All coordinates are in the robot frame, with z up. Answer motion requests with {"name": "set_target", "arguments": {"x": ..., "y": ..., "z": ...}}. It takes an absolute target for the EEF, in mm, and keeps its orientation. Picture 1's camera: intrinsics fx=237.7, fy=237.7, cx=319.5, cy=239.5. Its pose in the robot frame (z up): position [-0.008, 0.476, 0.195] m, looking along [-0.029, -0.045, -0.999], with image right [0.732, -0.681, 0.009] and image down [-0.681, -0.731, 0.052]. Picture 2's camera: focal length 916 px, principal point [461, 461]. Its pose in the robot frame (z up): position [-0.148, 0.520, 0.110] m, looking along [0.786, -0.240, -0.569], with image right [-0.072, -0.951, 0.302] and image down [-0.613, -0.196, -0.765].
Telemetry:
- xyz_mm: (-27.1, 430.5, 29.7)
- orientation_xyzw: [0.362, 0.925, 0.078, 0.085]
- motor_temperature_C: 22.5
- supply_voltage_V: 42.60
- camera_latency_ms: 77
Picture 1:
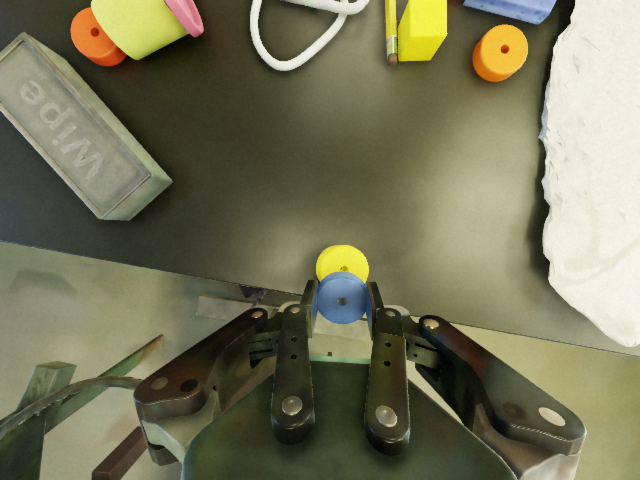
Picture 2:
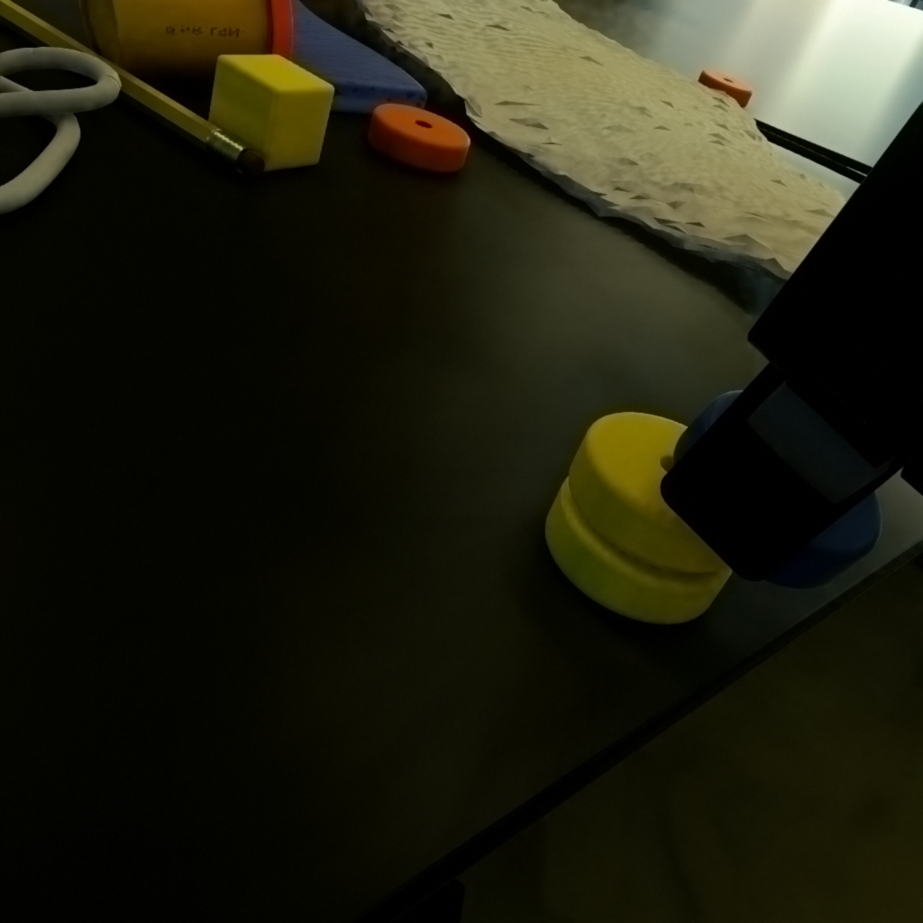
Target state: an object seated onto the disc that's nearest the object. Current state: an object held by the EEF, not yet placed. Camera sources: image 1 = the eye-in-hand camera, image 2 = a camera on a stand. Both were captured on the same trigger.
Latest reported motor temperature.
22.5 C
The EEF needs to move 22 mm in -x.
{"name": "set_target", "arguments": {"x": -49.1, "y": 430.5, "z": 29.7}}
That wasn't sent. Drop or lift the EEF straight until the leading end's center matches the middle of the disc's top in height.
{"name": "set_target", "arguments": {"x": -27.1, "y": 430.5, "z": 25.4}}
